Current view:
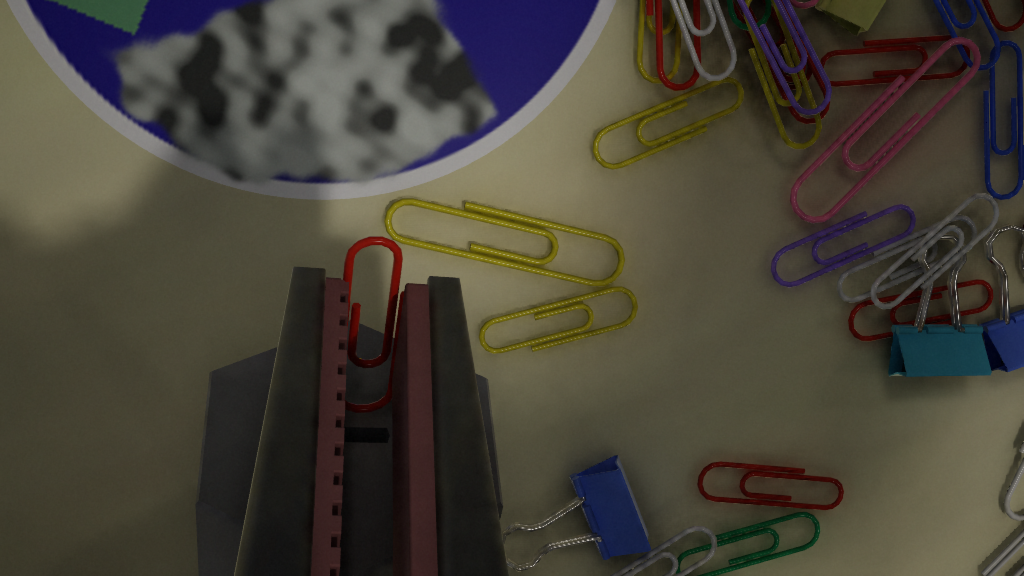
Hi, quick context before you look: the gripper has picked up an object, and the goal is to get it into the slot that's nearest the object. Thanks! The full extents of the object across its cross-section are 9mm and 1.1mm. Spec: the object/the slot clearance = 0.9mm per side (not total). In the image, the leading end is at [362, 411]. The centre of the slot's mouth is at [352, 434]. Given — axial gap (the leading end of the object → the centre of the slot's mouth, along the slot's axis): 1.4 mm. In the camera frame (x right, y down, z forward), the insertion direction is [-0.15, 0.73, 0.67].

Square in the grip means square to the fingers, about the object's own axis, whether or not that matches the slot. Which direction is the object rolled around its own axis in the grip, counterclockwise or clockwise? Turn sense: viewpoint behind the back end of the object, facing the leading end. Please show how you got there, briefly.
Across its leading end, its midline runs from [339, 412] to [384, 410]
Square in the fingers, that would run from [339, 410] to [384, 412]
So it's rolled about 6° counterclockwise
Answer: Counterclockwise

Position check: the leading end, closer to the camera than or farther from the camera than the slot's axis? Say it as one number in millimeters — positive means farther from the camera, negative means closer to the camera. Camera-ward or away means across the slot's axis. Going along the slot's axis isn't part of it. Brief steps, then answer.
Leading end at [362, 411], slot at [352, 434]
Gap along the axis ≈ 1.4 mm
Pushed straight in, it lands at [361, 417]
Its miss has a component of 17.9 px farther from the camera
Scale that way ≈ 5.24 px/mm
Offset = 17.9 / 5.24 = 3.4 mm
Answer: 3.4

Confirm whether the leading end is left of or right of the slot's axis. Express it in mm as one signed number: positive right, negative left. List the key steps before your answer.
Leading end at [362, 411], slot at [352, 434]
Gap along the axis ≈ 1.4 mm
Pushed straight in, it lands at [361, 417]
Its miss has a component of 7.9 px right
Scale that way ≈ 6.92 px/mm
Offset = 7.9 / 6.92 = 1.1 mm
Answer: 1.1

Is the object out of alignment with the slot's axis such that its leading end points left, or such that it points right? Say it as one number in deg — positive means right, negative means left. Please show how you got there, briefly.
Leading end at [362, 411]
30 mm back along its center line: [379, 258]
If it were straight, that would be at [377, 257]
The difference has a component of 2.6 px right
At about 7.78 px/mm, that's 2.6 / 7.78 = 0.3 mm
Its back end leans asin(0.3 / 30) = 1° that way, so its leading end points left
Answer: -1

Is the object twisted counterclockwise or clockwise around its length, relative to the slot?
Counterclockwise

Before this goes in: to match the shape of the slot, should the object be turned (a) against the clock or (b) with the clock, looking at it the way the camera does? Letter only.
b

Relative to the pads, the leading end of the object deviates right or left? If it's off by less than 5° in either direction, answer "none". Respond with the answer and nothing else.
none

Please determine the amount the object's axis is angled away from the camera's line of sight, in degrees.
41

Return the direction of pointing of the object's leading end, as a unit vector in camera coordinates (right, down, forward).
[-0.16, 0.73, 0.67]

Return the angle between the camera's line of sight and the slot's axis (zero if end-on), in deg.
40
